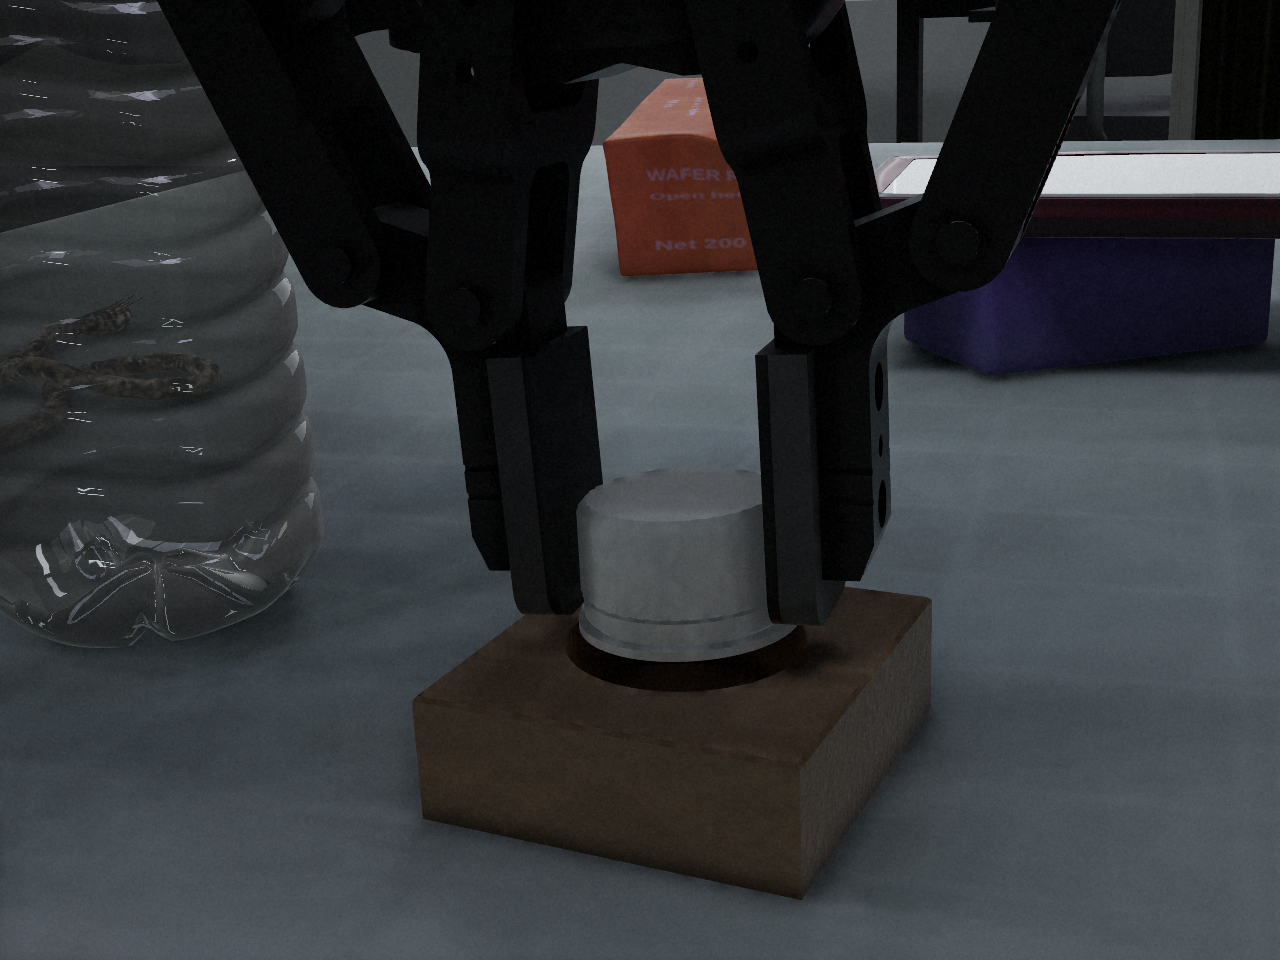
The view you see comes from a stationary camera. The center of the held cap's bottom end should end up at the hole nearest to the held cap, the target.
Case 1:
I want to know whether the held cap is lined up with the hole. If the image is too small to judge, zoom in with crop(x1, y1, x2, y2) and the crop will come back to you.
crop(490, 400, 950, 860)
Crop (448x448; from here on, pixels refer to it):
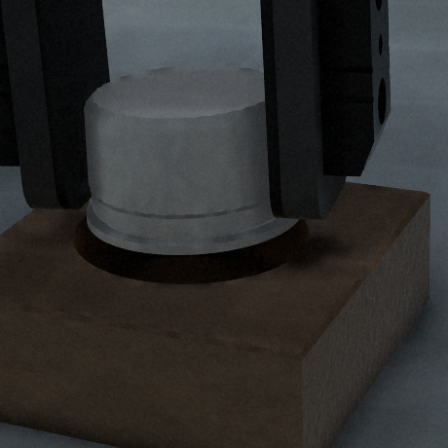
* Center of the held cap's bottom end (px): (194, 212)
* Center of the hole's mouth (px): (190, 232)
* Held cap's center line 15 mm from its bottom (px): (186, 114)
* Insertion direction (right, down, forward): [0.04, 0.95, 0.31]
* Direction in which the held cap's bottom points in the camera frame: [0.08, 0.96, 0.28]
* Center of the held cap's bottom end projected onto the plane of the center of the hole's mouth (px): (194, 228)
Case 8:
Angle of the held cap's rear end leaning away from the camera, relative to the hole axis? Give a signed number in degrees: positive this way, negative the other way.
1
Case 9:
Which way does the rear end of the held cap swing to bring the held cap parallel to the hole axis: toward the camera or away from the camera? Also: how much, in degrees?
Toward, 1°
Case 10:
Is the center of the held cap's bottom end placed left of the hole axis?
No
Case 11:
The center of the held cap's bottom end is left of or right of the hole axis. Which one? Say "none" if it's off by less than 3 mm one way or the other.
none
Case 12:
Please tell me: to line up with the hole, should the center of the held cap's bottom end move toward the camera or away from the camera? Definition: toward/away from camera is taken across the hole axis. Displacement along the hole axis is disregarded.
Toward
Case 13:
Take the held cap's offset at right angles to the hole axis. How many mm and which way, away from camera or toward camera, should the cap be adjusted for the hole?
1 mm toward the camera.
